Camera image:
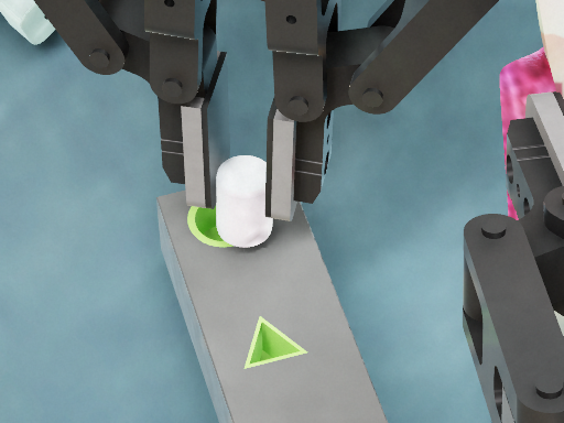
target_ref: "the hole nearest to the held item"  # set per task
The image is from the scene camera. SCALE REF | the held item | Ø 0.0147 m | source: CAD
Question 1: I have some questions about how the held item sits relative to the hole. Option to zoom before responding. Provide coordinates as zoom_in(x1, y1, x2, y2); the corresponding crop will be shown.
zoom_in(140, 100, 330, 290)
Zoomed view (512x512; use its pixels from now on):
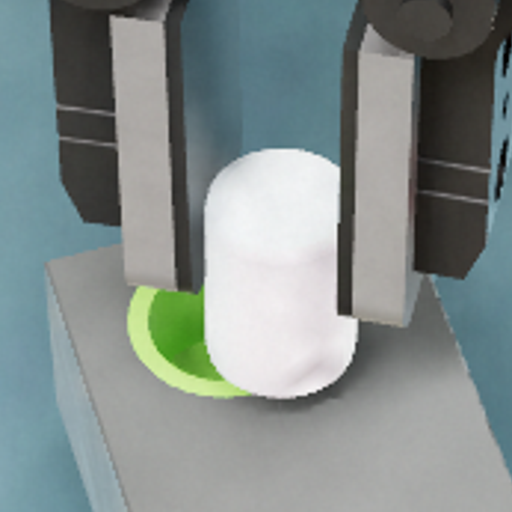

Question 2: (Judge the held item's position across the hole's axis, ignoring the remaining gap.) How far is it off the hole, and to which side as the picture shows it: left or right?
5.3 mm to the right

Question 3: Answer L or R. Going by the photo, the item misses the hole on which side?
R

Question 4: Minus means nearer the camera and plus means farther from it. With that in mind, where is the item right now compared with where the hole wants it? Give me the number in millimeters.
-5.5 mm

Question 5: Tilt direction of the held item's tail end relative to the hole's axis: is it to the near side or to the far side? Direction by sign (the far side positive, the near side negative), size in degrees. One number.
4

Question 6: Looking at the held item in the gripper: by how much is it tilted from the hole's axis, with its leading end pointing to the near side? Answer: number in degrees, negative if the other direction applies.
4

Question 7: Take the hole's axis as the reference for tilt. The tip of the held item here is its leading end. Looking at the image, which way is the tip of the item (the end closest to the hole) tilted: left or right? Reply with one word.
left

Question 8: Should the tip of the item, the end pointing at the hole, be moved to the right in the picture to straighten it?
Yes

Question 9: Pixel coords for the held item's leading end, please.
[280, 347]

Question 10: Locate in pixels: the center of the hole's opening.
[226, 318]

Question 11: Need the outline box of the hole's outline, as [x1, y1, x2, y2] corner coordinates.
[148, 257, 304, 381]

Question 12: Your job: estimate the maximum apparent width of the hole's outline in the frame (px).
157

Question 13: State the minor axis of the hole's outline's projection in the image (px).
123

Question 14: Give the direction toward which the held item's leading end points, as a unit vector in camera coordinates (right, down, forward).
[-0.02, 0.68, 0.73]

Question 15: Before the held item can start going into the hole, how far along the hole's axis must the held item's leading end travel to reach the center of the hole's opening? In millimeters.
2.0 mm

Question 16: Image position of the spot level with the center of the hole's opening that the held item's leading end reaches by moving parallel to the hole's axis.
[281, 360]

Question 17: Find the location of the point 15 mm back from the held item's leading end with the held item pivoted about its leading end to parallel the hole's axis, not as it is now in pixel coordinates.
[277, 250]
